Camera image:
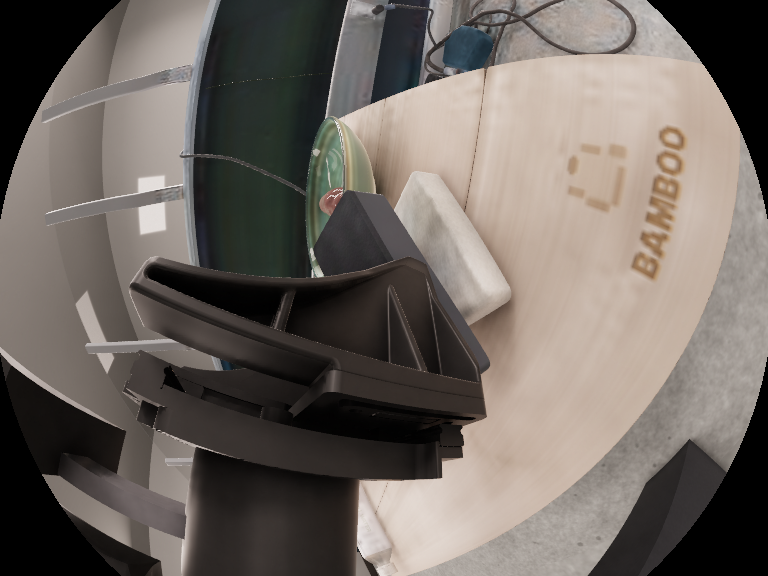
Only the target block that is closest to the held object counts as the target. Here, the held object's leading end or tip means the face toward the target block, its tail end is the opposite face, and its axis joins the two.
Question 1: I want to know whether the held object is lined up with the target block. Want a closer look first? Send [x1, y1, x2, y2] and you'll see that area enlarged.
[250, 150, 610, 510]
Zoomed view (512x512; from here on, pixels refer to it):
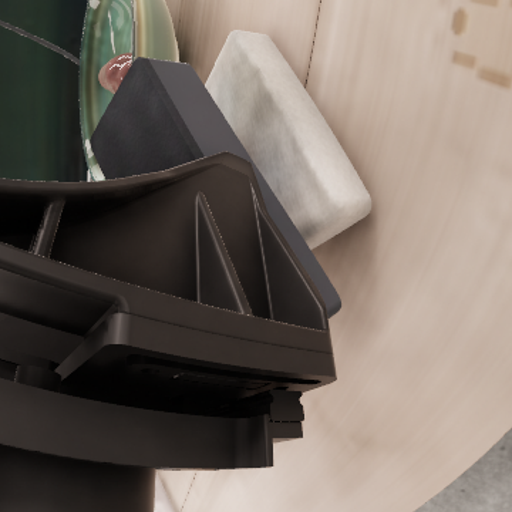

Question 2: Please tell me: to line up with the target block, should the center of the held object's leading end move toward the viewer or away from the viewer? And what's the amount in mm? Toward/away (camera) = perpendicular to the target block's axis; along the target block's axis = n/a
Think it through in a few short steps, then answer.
Leading end at (217, 204), target block at (243, 150)
Gap along the axis ≈ 18.8 mm
Pushed straight on, it lands at (254, 201)
Its miss has a component of 8.1 px toward the viewer
Scale that way ≈ 1.24 px/mm
Offset = 8.1 / 1.24 = 6.5 mm
Answer: away, 6.5 mm

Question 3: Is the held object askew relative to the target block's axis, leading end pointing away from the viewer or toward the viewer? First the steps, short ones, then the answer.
If it were straight, the held object would be seen about 61° from end-on
It's seen about 45° from end-on
Its tail end leans 61 - 45 = 16° toward the viewer, so its leading end points away from the viewer
Answer: away

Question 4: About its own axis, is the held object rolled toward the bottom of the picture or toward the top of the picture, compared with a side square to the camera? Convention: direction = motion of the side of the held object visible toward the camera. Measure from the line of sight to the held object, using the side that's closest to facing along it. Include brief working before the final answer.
Across its leading end, its midline runs from (157, 101) to (291, 335)
Square to the camera, that would run from (190, 67) to (241, 342)
So it's rolled about 27° toward the top of the picture
Answer: up
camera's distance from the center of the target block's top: 17.5 cm
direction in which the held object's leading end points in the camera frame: [0.75, -0.11, 0.65]
